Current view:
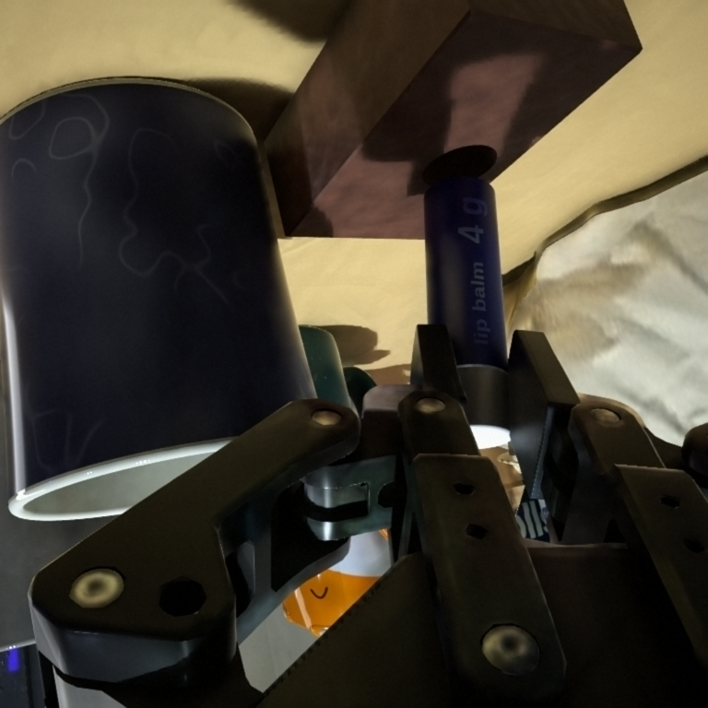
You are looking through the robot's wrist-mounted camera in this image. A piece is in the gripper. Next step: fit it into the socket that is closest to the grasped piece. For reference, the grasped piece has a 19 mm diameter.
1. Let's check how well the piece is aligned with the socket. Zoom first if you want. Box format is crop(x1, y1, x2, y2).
crop(348, 40, 708, 400)
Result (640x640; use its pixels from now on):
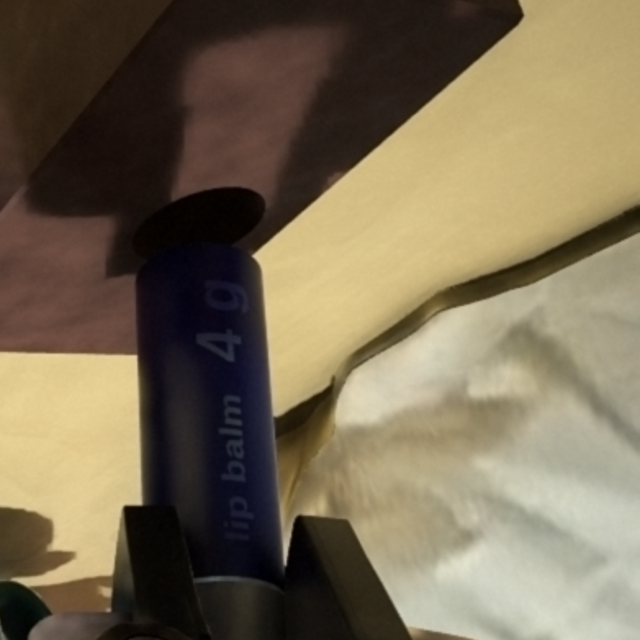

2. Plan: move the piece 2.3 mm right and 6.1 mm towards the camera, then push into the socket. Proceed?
Not yet. Swing the piece's rear end 11 degrees right and 11 degrees away from the camera, pivoting on its leading end. Then make that move, and push it straight in.
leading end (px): (198, 278)
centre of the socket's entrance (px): (198, 226)
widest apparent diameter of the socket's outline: 140 px
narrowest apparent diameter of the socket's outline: 63 px
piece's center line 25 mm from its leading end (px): (205, 425)
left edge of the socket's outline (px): (133, 249)
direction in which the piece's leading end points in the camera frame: [0.01, -0.92, 0.38]
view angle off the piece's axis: 55 degrees
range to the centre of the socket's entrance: 19.8 cm
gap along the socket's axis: 5.0 mm
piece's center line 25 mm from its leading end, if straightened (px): (243, 430)
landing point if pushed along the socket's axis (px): (189, 249)
